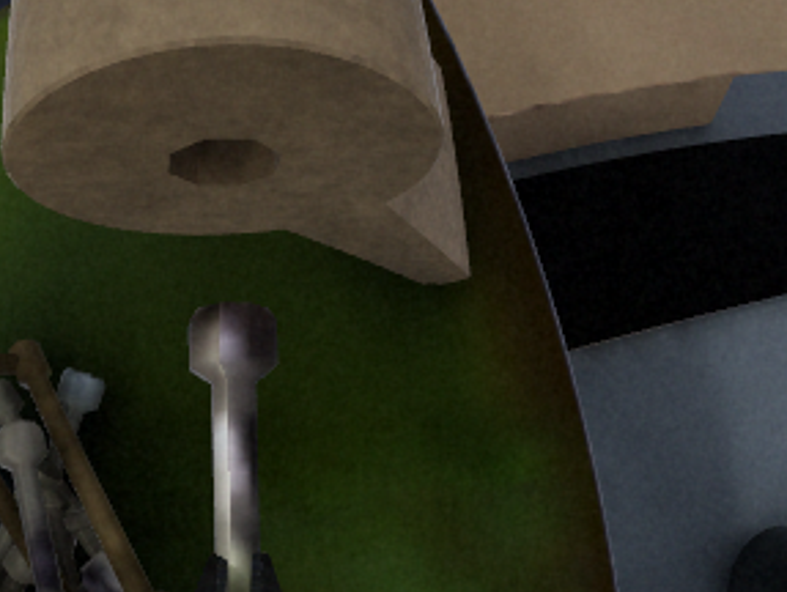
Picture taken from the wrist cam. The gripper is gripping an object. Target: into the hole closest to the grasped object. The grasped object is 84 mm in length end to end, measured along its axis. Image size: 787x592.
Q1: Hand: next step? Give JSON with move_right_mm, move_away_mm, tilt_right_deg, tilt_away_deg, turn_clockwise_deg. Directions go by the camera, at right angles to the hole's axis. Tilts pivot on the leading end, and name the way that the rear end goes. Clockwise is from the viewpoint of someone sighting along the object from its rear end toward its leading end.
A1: {"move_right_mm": 0.0, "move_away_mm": -0.3, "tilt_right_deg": 1, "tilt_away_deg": 1, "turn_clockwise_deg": 0}
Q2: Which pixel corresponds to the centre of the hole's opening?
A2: (224, 163)
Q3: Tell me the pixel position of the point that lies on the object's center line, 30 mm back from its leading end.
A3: (237, 556)
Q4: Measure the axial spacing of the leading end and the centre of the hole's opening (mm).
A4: 20 mm
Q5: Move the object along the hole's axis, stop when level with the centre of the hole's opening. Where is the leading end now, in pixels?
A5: (224, 164)
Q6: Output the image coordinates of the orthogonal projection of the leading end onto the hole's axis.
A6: (231, 311)
